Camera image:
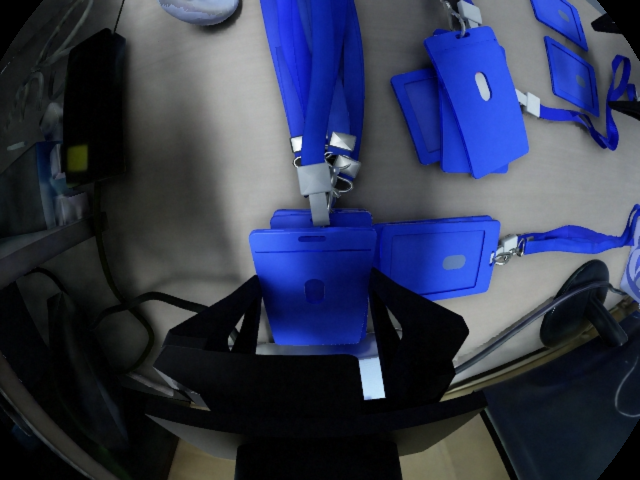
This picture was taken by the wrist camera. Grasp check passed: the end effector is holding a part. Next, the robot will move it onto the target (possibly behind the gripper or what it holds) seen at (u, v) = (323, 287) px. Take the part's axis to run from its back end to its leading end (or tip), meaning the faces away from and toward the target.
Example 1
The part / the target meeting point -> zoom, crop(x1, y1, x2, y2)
crop(160, 140, 410, 390)
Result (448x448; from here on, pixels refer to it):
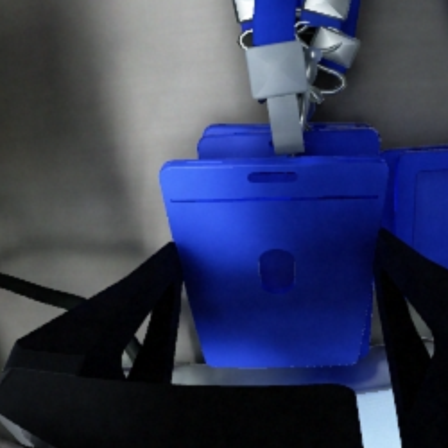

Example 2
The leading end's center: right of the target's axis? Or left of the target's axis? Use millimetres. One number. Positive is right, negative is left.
-6.2

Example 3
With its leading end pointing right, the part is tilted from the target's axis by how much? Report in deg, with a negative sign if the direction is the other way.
1

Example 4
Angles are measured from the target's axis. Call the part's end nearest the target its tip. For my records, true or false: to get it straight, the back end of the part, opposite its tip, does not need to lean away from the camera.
True

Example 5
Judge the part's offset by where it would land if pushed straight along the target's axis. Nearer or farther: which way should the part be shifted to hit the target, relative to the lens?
Farther

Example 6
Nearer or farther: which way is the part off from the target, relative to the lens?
Nearer

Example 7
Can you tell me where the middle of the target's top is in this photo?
[293, 263]

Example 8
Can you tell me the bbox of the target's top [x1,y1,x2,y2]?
[194, 128, 380, 366]

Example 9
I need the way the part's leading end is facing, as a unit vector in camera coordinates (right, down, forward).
[-0.01, -0.58, 0.82]

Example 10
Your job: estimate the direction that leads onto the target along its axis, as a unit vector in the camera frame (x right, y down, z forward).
[-0.02, -0.32, 0.95]

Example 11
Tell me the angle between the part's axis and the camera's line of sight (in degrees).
48°

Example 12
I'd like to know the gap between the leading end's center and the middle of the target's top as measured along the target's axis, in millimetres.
19.0 mm

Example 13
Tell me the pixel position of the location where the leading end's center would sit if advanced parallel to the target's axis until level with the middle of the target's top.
[277, 257]
